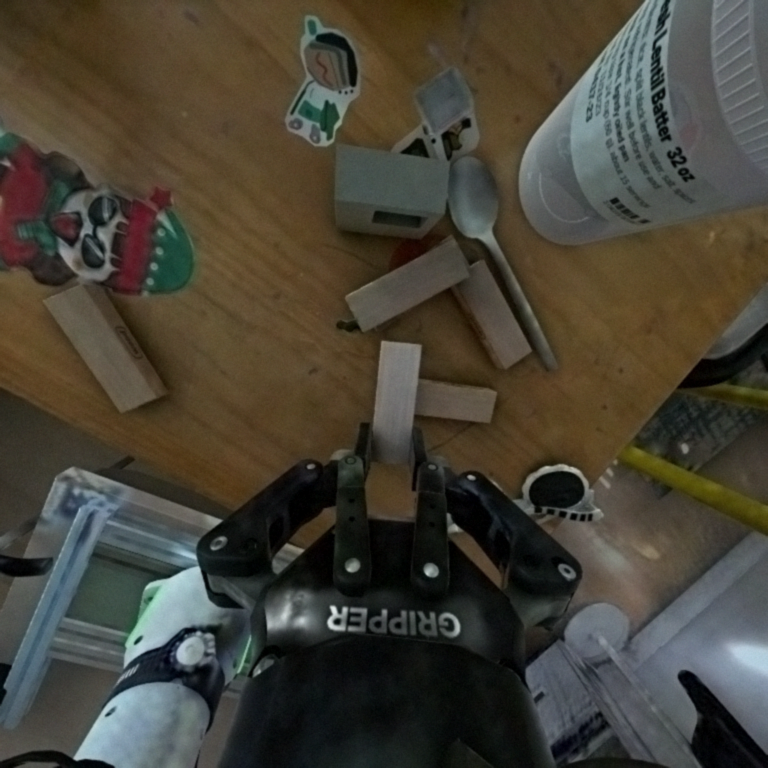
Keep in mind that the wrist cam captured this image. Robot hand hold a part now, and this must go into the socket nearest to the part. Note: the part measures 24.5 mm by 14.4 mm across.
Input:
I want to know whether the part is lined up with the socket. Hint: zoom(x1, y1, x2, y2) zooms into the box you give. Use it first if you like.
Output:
zoom(290, 180, 660, 550)
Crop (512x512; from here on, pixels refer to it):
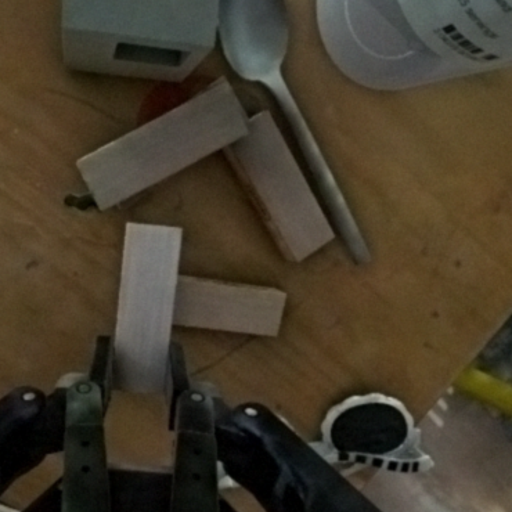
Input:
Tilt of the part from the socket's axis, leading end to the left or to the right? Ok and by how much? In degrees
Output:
right, 1°
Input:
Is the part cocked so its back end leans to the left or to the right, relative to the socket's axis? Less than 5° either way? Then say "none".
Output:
none
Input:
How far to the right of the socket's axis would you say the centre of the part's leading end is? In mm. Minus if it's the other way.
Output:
7
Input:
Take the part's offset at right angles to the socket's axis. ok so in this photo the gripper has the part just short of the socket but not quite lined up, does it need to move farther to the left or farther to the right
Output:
farther to the left
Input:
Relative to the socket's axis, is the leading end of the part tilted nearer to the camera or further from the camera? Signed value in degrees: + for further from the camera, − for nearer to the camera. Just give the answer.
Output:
4
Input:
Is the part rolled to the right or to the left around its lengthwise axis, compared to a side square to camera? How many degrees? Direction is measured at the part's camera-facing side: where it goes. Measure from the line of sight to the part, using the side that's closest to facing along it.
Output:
right, 3°
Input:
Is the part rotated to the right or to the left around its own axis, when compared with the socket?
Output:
left
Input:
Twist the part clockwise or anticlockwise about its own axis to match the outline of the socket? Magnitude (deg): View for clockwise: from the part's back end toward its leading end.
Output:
clockwise, 9°
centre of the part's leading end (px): (154, 225)
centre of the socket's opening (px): (150, 55)
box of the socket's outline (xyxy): [112, 42, 192, 67]
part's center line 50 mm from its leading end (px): (142, 334)
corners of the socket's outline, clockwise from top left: (117, 42), (192, 51), (179, 67), (112, 58)
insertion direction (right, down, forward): [0.07, -0.98, -0.19]
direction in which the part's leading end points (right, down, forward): [0.10, -0.99, -0.12]
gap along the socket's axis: 70 mm
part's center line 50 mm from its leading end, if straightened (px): (145, 332)
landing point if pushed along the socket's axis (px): (168, 56)
